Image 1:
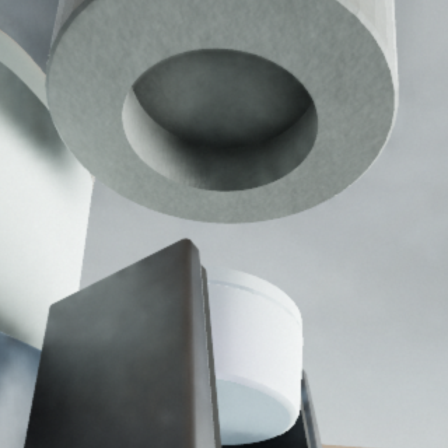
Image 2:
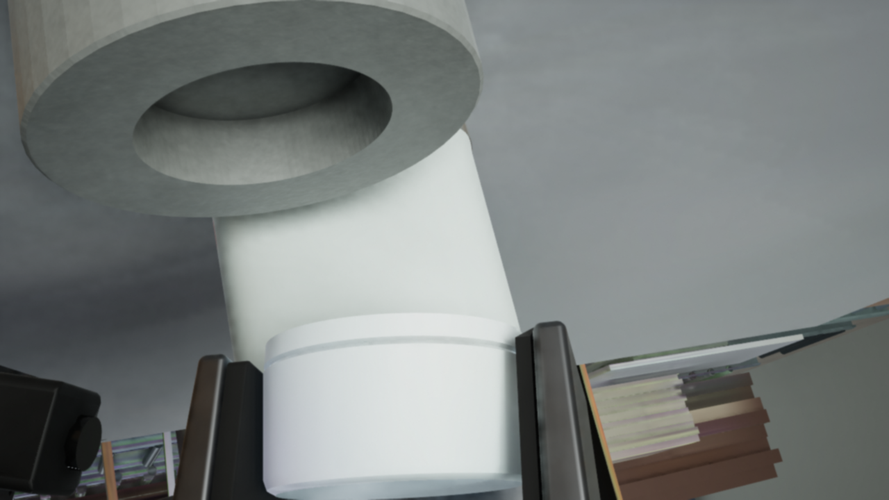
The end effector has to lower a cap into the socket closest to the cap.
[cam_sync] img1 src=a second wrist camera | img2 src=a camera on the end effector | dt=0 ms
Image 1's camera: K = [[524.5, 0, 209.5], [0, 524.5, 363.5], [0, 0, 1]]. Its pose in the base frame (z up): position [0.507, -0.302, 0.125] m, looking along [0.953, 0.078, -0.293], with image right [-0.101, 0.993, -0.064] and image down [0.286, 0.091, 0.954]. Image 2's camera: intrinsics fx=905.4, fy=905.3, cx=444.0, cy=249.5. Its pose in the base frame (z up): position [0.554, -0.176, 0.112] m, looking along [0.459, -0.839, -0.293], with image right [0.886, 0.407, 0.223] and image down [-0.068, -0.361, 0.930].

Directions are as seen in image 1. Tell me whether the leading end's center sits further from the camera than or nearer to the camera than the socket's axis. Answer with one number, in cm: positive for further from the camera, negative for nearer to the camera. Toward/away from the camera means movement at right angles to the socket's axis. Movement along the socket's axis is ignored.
+1.28
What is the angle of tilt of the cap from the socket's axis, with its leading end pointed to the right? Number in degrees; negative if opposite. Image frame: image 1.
+2
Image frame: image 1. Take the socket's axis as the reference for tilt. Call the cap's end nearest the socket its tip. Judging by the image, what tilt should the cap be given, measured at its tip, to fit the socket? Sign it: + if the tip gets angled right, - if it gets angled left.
-2°
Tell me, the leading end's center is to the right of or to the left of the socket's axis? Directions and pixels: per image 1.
Right
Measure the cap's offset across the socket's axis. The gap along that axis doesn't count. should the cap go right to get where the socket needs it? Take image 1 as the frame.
no
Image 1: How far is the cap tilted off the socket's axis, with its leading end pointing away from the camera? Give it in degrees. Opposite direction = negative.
+10
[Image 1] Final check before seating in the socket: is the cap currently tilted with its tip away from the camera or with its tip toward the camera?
It is tilted with its tip 10° away from the camera.
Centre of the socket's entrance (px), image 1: (219, 132)
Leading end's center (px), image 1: (209, 322)
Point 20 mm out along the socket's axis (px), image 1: (213, 218)
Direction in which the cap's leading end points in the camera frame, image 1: [0.10, -0.89, 0.45]
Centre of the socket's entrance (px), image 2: (266, 130)
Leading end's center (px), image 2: (395, 345)
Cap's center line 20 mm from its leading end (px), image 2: (400, 487)
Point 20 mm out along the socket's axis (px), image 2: (289, 252)
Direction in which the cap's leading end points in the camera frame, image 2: [-0.05, -0.95, 0.32]
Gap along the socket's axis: 3.61 cm
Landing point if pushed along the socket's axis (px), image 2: (348, 125)
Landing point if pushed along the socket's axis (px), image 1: (219, 173)
